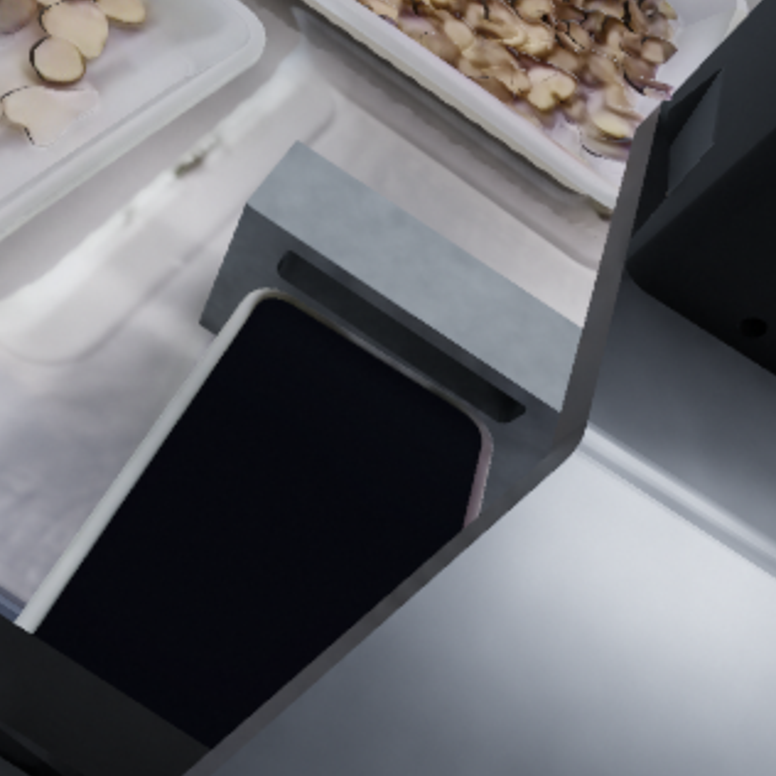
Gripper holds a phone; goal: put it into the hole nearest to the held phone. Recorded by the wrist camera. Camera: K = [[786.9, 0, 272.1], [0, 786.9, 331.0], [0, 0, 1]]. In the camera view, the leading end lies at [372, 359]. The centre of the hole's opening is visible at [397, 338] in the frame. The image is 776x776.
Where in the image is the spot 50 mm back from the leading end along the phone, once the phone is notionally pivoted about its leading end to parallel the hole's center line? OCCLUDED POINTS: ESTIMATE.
[287, 502]

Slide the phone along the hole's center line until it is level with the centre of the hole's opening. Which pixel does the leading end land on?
[388, 333]

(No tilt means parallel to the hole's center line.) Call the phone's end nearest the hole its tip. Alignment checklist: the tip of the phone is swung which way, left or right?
left

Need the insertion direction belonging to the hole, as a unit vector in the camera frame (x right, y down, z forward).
[0.49, -0.71, 0.50]

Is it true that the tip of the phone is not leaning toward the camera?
Yes

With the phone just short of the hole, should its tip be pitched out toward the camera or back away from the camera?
Out toward the camera

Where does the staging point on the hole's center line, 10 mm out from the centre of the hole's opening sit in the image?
[383, 363]

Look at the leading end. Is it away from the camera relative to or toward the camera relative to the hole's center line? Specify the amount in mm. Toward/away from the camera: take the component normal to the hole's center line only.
Toward, 0.2 mm

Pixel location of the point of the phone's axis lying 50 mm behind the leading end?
[318, 484]

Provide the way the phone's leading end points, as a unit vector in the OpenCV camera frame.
[0.35, -0.57, 0.74]

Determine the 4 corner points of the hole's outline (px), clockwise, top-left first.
[286, 247], [529, 409], [503, 426], [273, 272]
